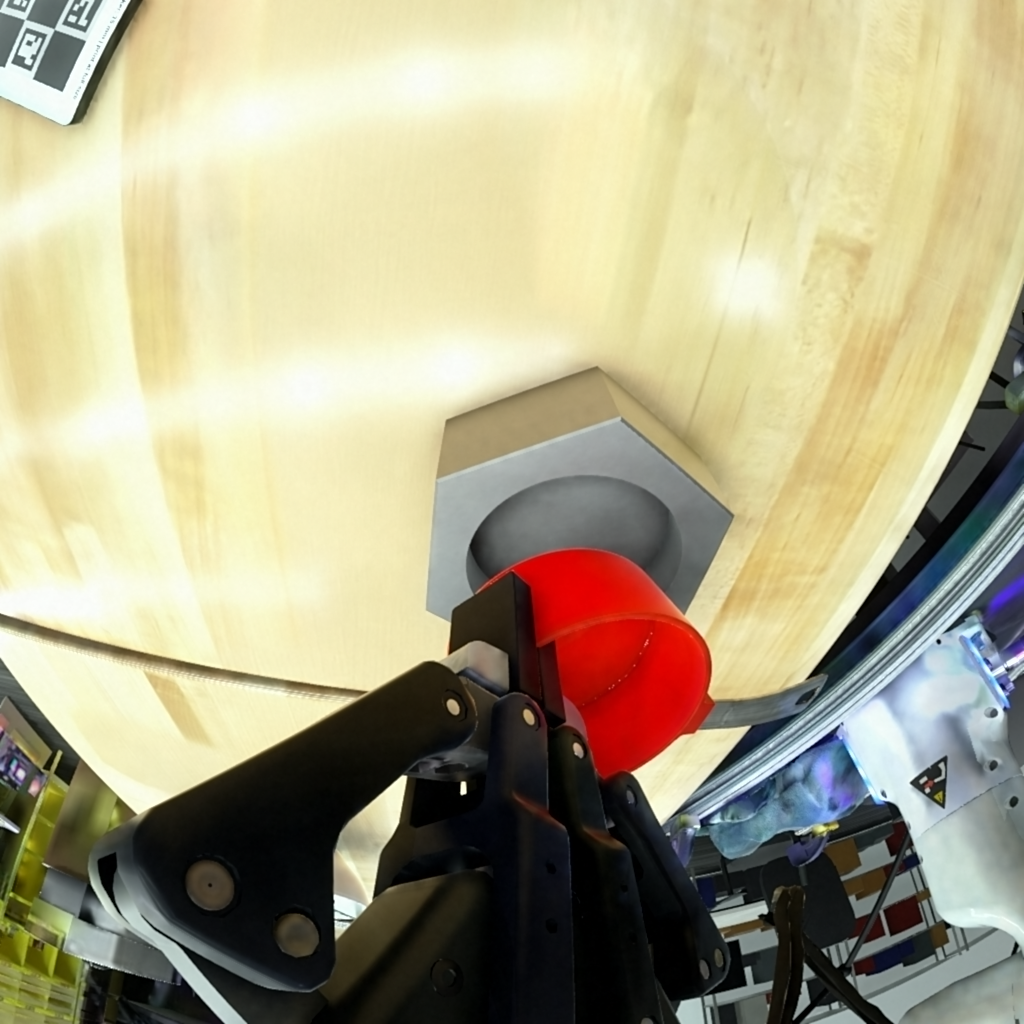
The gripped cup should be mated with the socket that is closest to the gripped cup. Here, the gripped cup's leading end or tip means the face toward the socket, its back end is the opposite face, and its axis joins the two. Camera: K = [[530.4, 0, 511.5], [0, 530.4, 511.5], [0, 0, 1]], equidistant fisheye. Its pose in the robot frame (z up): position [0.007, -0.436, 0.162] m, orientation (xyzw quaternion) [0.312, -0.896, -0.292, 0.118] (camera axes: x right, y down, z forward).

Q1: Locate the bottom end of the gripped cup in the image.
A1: (555, 640)

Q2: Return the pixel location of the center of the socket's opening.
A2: (576, 567)

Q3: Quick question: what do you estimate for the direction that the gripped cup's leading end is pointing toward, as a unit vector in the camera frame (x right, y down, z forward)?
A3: [-0.24, -0.44, 0.86]

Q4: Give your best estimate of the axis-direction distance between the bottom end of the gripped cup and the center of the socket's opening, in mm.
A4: 20.6 mm

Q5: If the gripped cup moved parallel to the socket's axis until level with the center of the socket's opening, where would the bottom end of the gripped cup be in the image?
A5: (550, 594)

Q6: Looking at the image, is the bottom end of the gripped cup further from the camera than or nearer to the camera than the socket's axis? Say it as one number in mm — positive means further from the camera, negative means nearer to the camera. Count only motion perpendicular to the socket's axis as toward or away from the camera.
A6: 10.9

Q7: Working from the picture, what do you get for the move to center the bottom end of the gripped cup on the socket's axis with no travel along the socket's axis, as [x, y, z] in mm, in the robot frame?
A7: [1.7, -14.5, 0.0]

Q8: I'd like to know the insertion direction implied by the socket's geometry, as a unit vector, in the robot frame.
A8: [0.00, 0.00, -1.00]

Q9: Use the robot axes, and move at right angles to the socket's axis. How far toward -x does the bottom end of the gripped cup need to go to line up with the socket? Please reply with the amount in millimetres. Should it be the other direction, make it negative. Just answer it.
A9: -1.7

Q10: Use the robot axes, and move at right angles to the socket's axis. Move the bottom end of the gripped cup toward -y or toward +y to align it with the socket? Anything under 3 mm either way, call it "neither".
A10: -y

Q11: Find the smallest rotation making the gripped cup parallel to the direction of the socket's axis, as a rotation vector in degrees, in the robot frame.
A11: [-15, 4, 0]

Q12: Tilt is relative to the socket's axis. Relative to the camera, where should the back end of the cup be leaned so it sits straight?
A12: Away from the camera

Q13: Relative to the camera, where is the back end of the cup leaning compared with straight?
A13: Toward the camera

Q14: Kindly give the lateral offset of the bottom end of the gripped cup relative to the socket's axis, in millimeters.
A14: 14.6 mm
